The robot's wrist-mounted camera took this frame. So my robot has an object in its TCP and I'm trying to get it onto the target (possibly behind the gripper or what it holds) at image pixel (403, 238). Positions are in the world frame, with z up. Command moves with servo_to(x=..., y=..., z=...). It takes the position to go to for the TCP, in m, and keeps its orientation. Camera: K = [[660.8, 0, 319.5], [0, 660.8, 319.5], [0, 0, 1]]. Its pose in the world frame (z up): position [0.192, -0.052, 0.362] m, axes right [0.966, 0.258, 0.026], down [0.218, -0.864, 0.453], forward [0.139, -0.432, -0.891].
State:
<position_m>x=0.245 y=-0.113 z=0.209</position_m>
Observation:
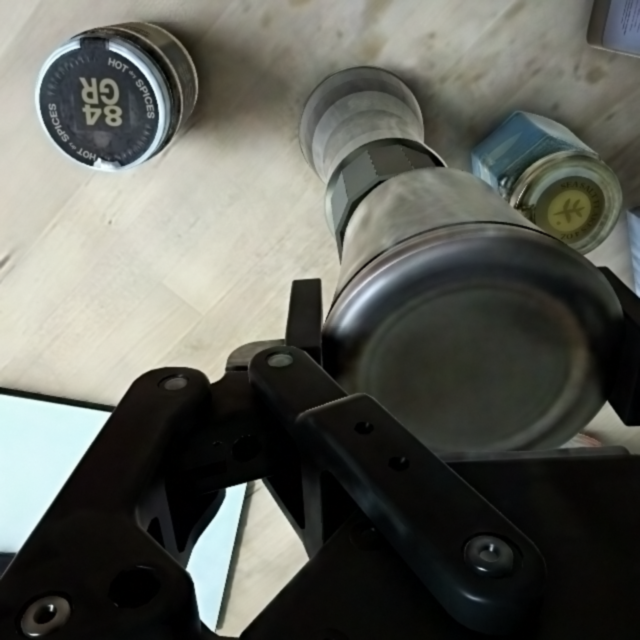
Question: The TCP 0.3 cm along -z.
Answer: servo_to(x=0.245, y=-0.113, z=0.206)

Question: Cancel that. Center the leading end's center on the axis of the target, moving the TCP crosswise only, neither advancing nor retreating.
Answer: servo_to(x=0.242, y=-0.118, z=0.209)
